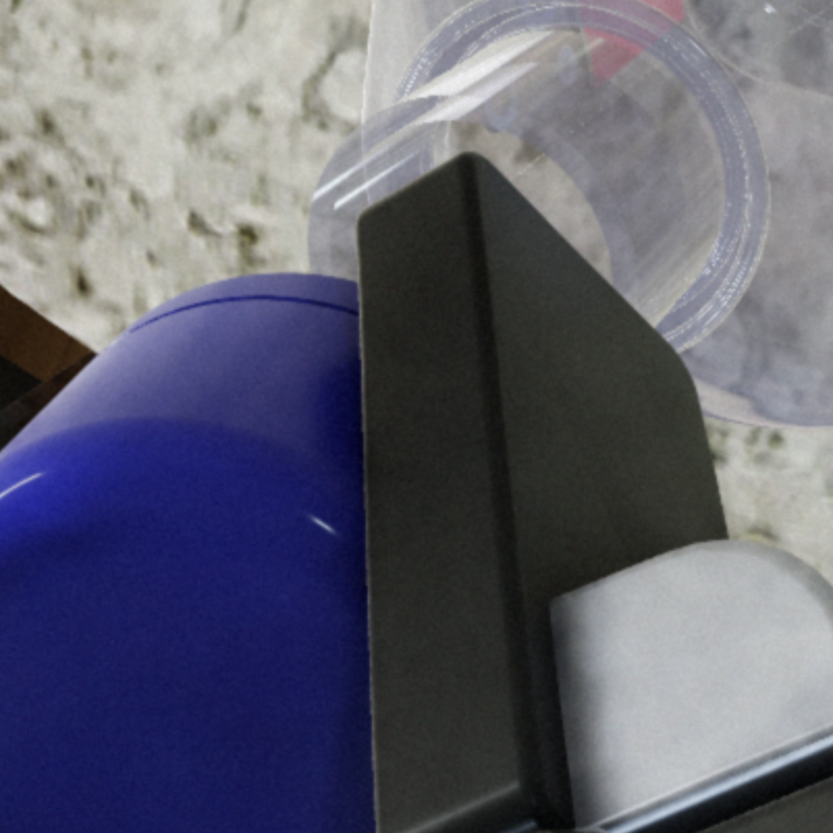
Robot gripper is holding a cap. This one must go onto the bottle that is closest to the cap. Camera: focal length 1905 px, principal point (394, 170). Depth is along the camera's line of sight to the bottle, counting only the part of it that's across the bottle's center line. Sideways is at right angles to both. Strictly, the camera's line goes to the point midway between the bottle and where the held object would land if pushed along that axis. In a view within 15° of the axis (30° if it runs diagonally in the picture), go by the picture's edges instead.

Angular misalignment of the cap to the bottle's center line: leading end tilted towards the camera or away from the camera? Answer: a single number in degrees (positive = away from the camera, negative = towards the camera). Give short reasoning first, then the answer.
If it were straight, the cap would be seen about 39° from end-on
It's seen about 32° from end-on
Its rear end leans 39 - 32 = 7° towards the camera, so its leading end points away from the camera
Answer: +7
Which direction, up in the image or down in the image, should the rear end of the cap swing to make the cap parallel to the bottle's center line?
up
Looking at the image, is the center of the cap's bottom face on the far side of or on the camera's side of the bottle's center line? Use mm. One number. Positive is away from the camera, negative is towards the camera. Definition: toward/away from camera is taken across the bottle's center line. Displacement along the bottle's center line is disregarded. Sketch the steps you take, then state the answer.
Leading end at (315, 537), bottle at (466, 268)
Gap along the axis ≈ 32.6 mm
Pushed straight on, it lands at (528, 327)
Its miss has a component of 6.2 px towards the camera
Scale that way ≈ 12.27 px/mm
Offset = 6.2 / 12.27 = 0.5 mm
Answer: -0.5
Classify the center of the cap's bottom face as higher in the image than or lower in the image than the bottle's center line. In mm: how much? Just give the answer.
lower, 6.0 mm
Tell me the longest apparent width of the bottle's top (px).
360 px
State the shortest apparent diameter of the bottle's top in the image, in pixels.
306 px
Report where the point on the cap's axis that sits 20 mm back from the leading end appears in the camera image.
(188, 737)
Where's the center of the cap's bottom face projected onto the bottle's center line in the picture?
(238, 461)
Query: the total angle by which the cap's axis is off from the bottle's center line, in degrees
10°
